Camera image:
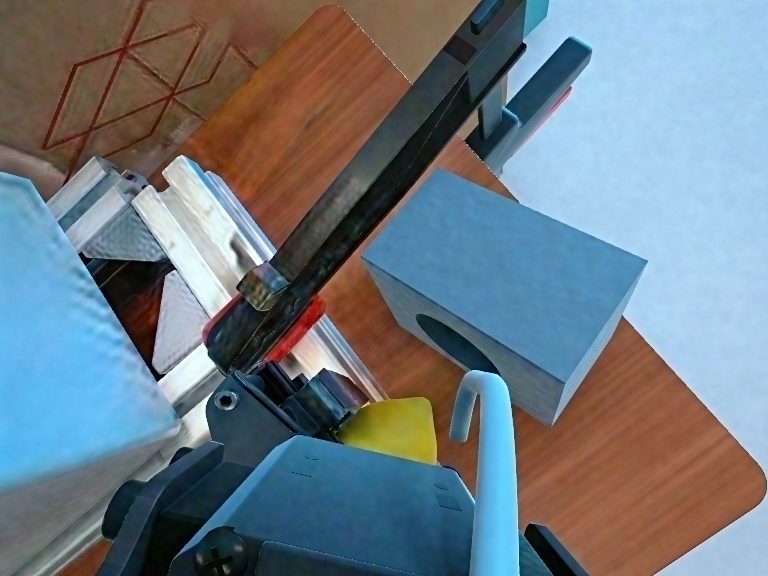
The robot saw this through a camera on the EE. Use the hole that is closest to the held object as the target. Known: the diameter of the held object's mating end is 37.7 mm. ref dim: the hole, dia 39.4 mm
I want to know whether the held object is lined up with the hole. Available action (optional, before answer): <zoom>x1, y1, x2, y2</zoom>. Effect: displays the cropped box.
<zoom>360, 240, 610, 490</zoom>
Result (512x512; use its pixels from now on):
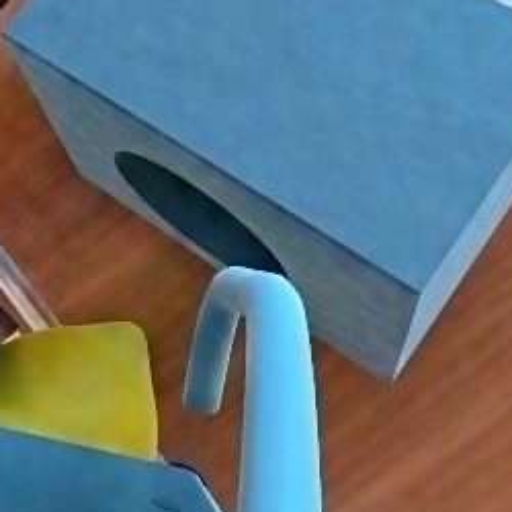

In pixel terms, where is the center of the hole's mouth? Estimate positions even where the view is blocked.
[198, 220]

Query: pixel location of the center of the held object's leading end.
[137, 326]

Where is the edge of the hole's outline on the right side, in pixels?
[286, 287]

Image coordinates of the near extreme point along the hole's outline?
[212, 198]

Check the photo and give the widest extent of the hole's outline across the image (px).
216

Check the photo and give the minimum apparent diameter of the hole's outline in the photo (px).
46

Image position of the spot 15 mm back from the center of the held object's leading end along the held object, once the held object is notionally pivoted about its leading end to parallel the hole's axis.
[88, 392]

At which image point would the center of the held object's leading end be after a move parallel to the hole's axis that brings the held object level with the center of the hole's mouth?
[207, 234]

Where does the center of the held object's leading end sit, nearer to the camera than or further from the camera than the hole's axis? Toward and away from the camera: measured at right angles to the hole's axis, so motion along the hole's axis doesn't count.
Further

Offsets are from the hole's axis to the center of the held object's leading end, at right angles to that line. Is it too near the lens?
No

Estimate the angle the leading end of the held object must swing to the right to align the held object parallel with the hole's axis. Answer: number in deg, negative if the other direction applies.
-1

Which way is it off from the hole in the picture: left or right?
Right

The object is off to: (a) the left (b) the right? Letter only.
b
